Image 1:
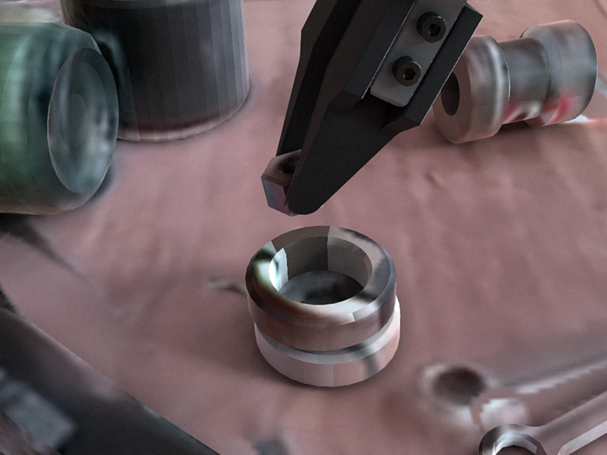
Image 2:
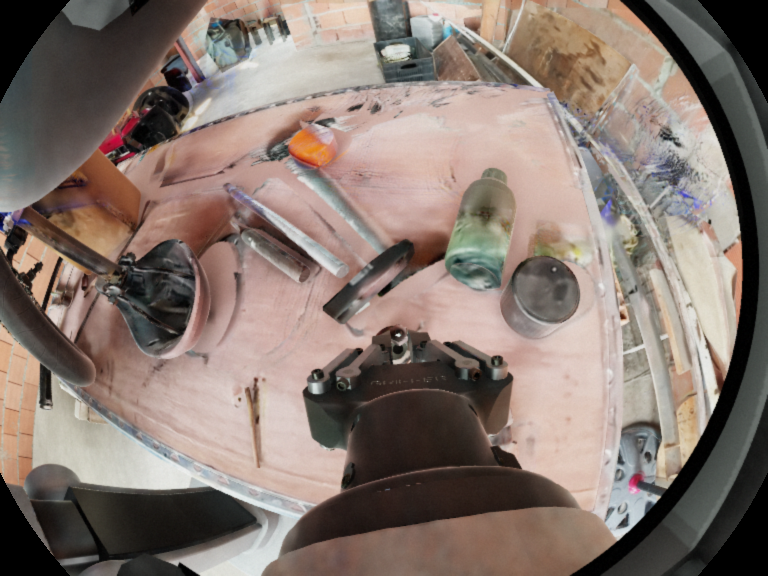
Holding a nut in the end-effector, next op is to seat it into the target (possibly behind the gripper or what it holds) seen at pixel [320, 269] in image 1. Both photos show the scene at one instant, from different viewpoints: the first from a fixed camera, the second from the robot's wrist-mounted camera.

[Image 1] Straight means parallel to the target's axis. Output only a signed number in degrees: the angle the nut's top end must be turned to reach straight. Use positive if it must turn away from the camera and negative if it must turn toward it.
-4.4
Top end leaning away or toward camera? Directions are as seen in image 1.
away
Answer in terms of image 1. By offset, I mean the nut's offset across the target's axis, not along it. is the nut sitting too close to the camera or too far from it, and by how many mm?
too far from the camera, 5.6 mm
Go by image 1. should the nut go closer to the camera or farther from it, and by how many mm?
closer to the camera, 5.6 mm
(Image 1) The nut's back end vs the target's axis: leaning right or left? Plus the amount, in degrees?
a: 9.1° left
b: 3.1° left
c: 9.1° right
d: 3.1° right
a
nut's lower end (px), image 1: (300, 199)
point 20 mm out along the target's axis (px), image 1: (318, 206)
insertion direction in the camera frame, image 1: [0.04, 0.78, 0.63]
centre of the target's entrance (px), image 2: (393, 346)
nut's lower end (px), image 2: (398, 337)
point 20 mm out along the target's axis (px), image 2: (390, 340)
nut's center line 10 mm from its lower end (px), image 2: (398, 332)
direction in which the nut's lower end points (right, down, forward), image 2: [0.04, 0.53, 0.85]
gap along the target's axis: 17.8 mm
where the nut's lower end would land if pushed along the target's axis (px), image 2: (400, 342)
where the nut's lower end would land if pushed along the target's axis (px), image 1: (303, 255)
